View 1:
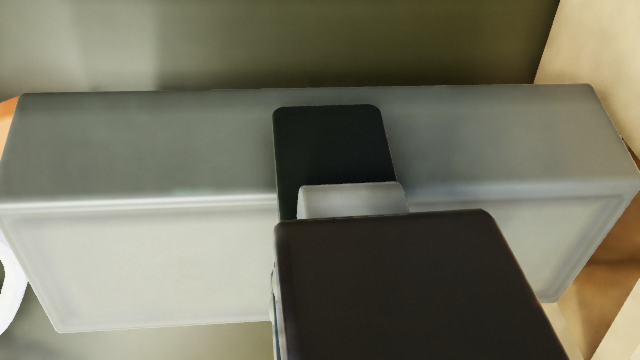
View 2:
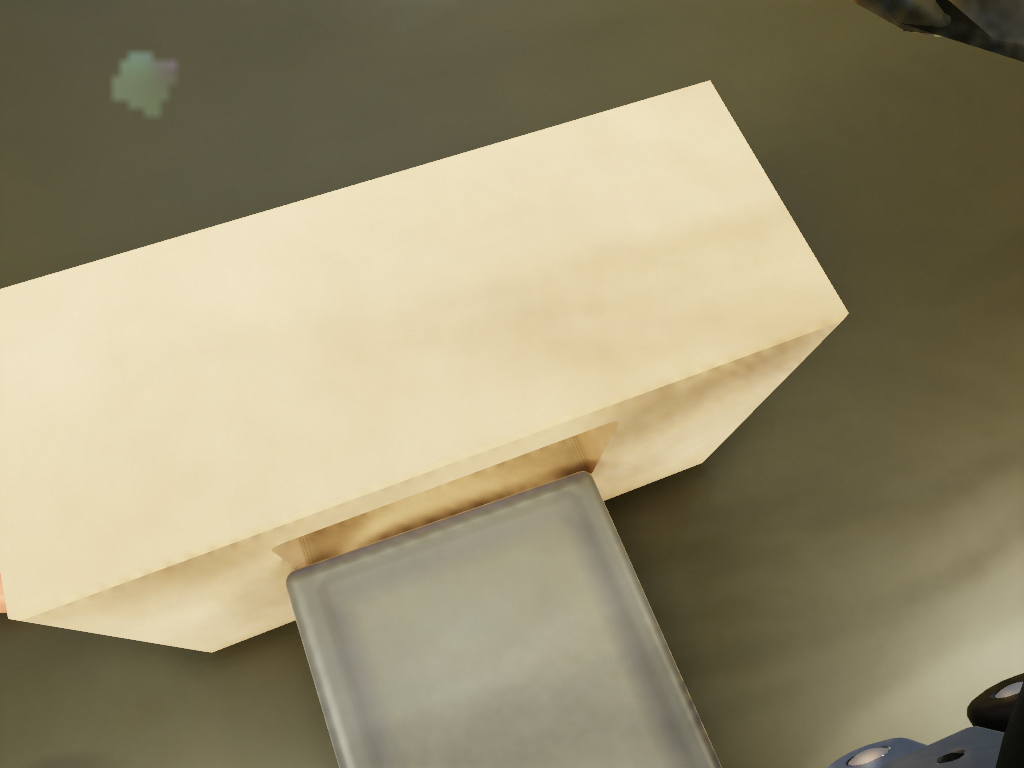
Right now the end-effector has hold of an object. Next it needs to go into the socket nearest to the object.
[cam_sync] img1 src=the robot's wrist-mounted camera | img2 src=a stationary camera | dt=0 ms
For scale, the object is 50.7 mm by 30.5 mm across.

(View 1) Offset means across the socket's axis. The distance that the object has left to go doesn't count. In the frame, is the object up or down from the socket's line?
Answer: It's up from the line in the frame.
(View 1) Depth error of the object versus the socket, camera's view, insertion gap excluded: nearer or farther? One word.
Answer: farther
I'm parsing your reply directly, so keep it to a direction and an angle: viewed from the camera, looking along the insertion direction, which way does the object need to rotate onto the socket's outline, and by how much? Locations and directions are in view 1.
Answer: counterclockwise 9°
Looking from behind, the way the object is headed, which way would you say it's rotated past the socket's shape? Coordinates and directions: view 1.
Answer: Clockwise.
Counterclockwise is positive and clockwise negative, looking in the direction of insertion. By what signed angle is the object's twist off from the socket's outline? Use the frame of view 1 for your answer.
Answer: -9°
